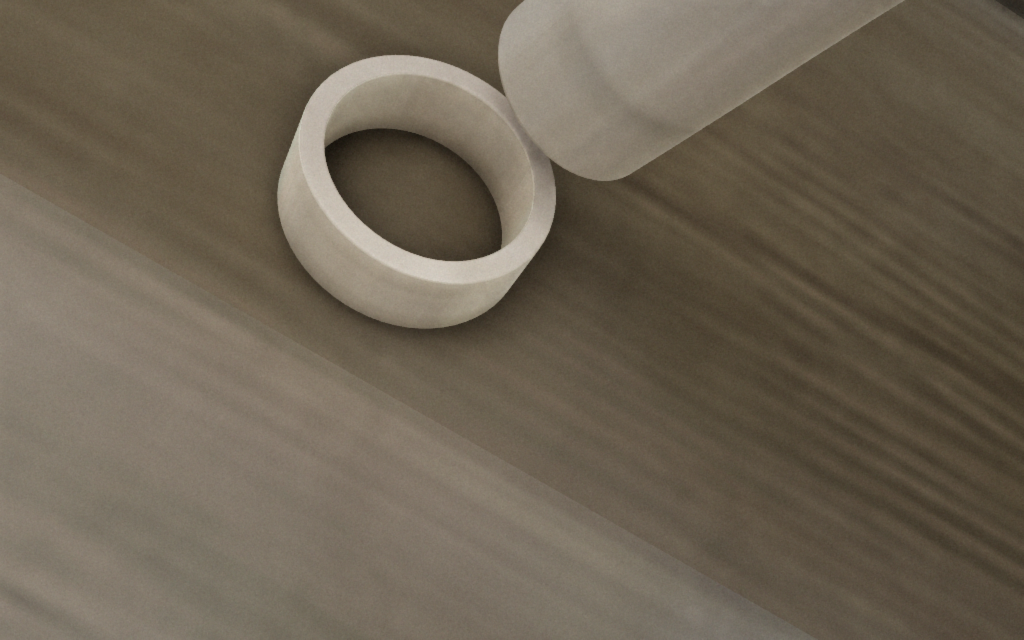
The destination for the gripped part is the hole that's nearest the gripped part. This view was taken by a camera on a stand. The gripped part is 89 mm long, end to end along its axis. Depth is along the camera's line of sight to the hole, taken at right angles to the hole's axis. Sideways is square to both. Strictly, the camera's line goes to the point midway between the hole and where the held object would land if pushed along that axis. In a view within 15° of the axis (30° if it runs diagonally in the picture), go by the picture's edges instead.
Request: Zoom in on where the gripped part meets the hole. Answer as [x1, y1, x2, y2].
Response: [270, 0, 880, 610]
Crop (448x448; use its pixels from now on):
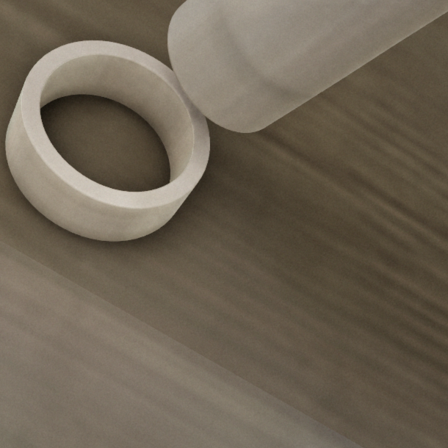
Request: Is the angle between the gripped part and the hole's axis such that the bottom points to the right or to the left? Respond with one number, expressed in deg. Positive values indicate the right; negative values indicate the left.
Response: -16
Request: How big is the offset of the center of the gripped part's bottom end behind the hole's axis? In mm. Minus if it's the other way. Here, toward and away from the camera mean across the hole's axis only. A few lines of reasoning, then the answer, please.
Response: Bottom at [223, 66], hole at [119, 120]
Gap along the axis ≈ 13.1 mm
Pushed straight in, it lands at [198, 104]
Its miss has a component of 55.5 px away from the viewer
Scale that way ≈ 3.58 px/mm
Offset = 55.5 / 3.58 = 15.5 mm
Answer: +15.5
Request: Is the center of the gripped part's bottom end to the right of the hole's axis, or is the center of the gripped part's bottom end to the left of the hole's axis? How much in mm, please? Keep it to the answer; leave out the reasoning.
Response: 12.2 mm right
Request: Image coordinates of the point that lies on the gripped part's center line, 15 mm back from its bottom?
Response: [274, 29]
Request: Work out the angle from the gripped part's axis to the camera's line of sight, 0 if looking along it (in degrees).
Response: 51
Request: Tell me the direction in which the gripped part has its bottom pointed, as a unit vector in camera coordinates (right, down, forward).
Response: [-0.60, 0.32, 0.74]
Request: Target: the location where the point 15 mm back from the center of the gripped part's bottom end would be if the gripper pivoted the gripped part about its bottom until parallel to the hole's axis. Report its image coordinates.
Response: [257, 16]
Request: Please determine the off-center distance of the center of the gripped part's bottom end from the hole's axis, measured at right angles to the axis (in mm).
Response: 19.7
